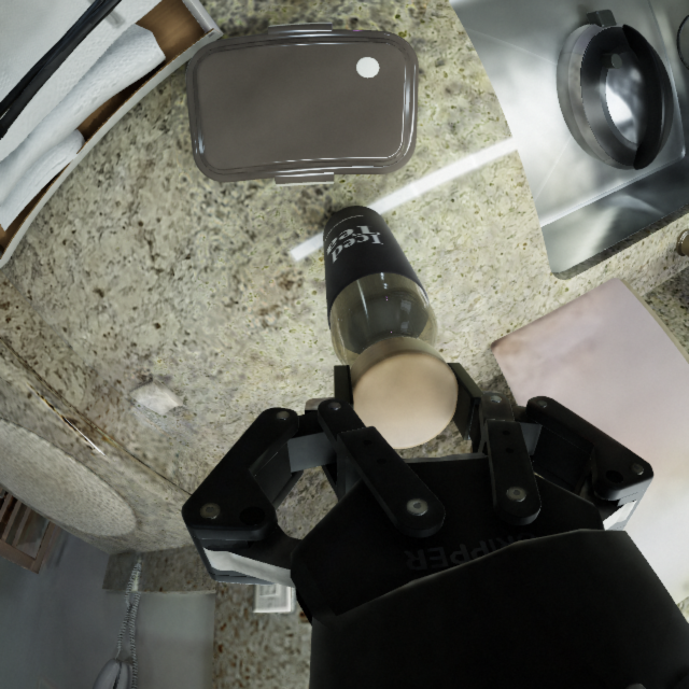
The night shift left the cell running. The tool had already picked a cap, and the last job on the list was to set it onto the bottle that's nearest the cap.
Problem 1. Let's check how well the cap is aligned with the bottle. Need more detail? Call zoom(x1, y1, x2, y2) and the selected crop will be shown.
zoom(250, 290, 440, 480)
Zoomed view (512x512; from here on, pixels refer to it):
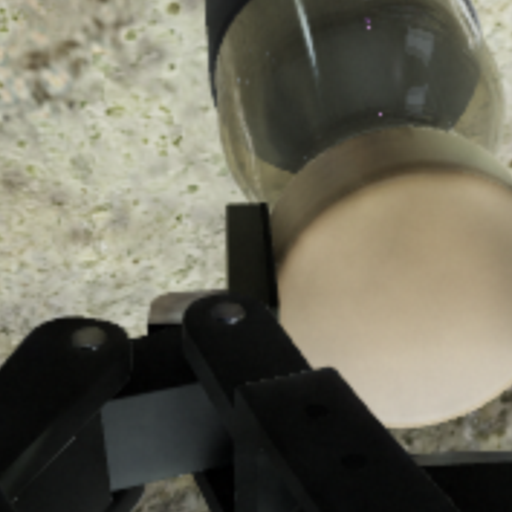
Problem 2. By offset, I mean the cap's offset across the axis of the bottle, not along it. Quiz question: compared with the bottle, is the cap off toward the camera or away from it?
Toward it
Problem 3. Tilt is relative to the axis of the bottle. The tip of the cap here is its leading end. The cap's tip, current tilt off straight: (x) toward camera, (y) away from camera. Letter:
y
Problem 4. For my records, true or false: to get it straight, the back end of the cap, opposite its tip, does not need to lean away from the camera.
False
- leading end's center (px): [397, 253]
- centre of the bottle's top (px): [387, 205]
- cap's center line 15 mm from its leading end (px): [412, 292]
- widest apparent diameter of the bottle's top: 197 px
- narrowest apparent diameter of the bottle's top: 146 px
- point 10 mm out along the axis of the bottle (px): [396, 237]
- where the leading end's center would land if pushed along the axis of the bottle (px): [375, 172]
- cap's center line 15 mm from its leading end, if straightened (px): [413, 312]
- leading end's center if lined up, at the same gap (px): [409, 286]
